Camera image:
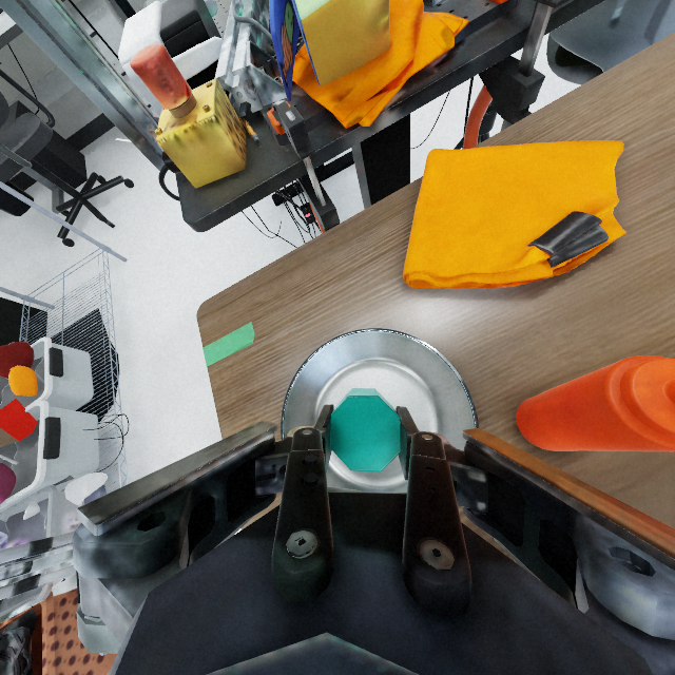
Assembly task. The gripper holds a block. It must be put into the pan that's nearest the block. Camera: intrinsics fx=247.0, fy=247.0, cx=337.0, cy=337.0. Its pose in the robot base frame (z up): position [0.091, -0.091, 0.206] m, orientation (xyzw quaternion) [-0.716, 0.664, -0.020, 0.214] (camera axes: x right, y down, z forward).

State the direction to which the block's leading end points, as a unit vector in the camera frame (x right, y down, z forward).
[0.10, 0.10, 0.99]
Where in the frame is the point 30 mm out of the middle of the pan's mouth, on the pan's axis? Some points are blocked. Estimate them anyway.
[363, 416]
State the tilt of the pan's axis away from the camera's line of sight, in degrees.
8
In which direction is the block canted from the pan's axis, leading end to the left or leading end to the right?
Left
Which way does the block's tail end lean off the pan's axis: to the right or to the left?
Right
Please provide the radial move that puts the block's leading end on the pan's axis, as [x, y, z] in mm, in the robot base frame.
[-0.8, -2.4, 0.0]
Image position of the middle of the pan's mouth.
[370, 418]
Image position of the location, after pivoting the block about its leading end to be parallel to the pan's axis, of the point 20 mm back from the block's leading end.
[359, 415]
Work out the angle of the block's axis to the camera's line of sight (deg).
12
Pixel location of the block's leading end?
[364, 416]
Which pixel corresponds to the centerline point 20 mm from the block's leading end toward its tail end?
[364, 423]
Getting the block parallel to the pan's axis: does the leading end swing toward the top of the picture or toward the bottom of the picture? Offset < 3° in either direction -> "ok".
Down
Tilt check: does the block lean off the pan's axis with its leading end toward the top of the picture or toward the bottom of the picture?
Up
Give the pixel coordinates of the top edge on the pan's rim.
[366, 331]
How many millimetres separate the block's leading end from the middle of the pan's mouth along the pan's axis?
Unclear when looking along the axis: probably 3 to 22 mm. A look from the side would help.
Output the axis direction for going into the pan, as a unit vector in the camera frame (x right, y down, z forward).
[0.26, 0.33, 0.91]
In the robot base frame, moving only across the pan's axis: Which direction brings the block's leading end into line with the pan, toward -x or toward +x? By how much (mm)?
0.8 mm -x
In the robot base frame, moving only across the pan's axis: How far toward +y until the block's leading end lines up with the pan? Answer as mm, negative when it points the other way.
-2.4
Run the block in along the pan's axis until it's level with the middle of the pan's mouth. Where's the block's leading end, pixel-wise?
[366, 416]
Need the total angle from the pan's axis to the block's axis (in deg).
16
